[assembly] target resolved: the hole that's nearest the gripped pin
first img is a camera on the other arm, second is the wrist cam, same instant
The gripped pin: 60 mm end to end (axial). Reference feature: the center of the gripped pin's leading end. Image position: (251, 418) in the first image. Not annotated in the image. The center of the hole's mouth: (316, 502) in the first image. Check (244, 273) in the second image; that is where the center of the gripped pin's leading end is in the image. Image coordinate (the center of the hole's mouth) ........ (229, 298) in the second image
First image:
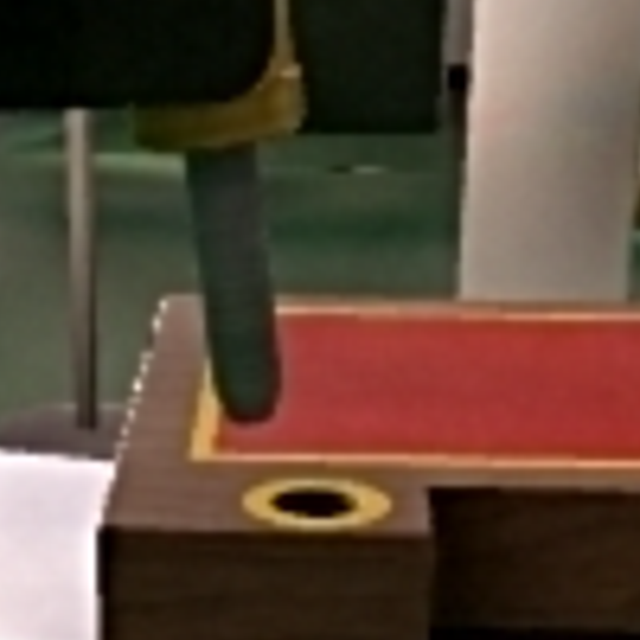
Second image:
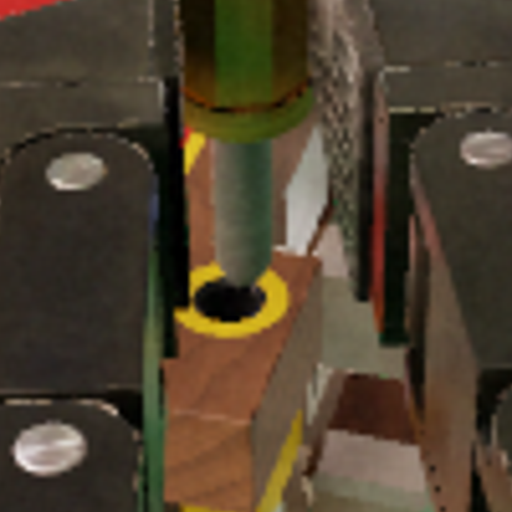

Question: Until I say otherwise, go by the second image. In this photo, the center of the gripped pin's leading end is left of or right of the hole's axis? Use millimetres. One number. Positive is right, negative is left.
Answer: 2
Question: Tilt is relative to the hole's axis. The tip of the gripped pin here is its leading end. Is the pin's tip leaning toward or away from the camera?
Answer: It's leaning away from the camera.
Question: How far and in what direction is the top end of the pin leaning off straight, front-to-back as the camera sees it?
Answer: 8° toward the camera
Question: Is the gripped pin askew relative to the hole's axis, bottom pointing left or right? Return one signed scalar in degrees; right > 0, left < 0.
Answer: -1
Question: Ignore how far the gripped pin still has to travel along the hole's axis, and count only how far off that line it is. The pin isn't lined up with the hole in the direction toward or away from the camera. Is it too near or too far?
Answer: Too near
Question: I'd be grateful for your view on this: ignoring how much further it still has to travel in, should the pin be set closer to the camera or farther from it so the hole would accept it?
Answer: farther
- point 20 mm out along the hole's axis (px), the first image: (323, 274)
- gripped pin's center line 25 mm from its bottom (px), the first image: (215, 117)
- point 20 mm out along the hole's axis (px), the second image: (222, 147)
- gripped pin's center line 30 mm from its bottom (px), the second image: (241, 47)
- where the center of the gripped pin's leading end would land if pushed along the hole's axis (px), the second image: (246, 336)
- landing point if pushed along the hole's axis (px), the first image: (250, 514)
